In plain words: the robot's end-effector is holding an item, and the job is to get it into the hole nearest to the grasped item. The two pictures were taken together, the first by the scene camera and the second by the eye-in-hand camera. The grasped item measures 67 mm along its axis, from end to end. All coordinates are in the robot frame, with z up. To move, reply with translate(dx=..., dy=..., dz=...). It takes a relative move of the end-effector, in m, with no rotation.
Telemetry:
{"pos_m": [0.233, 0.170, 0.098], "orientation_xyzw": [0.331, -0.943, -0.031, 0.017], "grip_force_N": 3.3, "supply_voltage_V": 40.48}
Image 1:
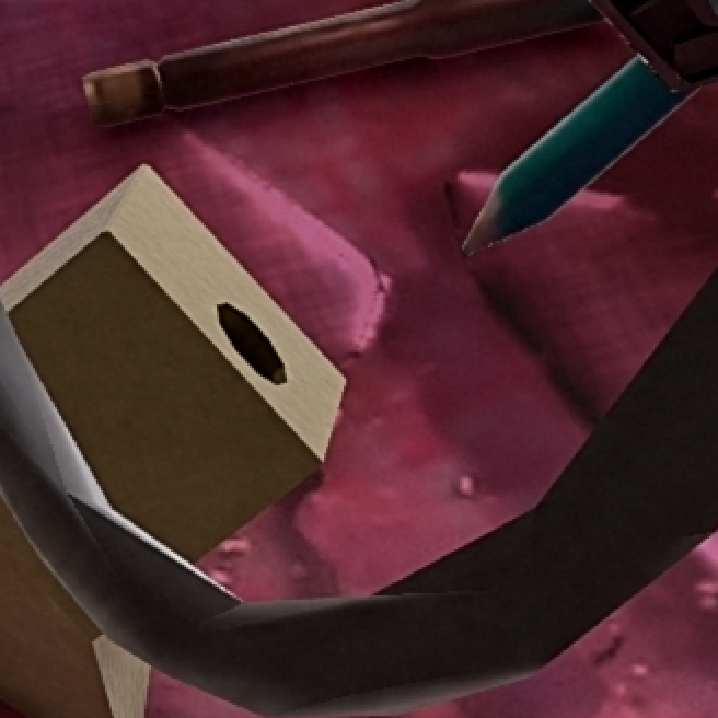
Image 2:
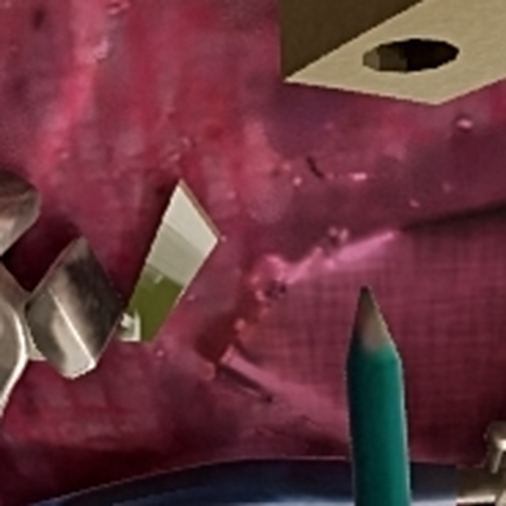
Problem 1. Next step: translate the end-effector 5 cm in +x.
translate(dx=0.050, dy=0.000, dz=0.000)
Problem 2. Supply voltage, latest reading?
40.48 V
